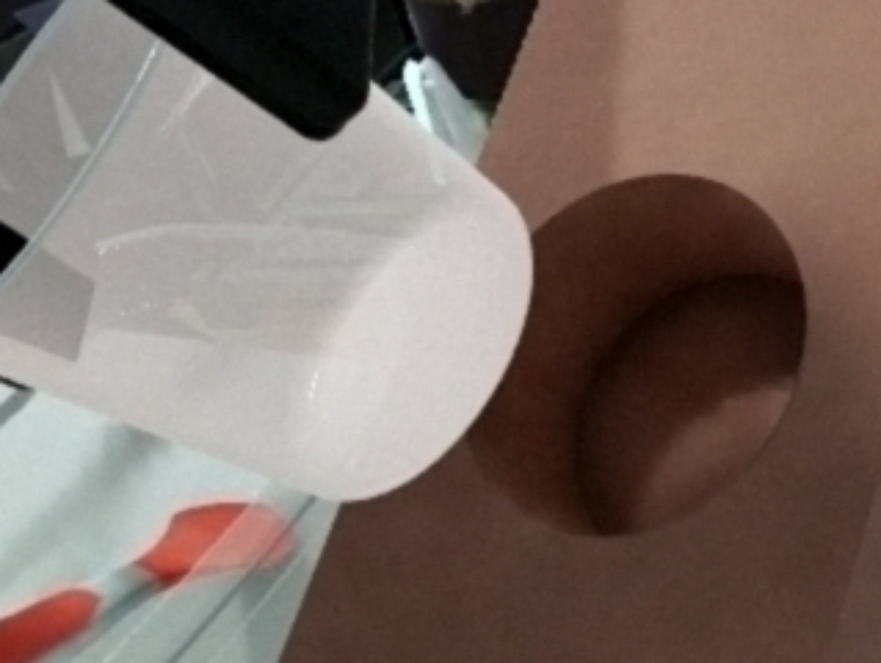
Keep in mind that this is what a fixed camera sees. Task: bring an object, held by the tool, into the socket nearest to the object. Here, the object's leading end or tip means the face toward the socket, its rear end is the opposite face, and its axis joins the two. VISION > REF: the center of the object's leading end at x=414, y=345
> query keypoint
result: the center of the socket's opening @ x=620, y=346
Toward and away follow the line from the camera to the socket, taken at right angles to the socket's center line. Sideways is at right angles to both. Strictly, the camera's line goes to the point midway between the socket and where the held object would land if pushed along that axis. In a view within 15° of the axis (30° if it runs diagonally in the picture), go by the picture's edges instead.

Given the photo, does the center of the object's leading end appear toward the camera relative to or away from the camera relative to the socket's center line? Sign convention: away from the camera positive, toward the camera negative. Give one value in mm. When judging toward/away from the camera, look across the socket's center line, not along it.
22.3

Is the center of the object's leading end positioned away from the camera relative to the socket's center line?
Yes

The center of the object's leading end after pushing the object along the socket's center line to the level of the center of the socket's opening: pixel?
x=444, y=363

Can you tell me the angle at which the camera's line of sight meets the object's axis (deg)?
59

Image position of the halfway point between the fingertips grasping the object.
x=219, y=213

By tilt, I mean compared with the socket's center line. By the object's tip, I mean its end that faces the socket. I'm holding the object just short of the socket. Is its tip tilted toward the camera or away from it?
Toward the camera.

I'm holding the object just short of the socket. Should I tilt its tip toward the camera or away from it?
Away from the camera.

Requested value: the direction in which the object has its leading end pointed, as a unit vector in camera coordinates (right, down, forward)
[0.60, 0.41, 0.68]

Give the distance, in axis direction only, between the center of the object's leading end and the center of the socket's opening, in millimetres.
6.3

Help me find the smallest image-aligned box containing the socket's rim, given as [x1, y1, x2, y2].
[461, 173, 806, 536]
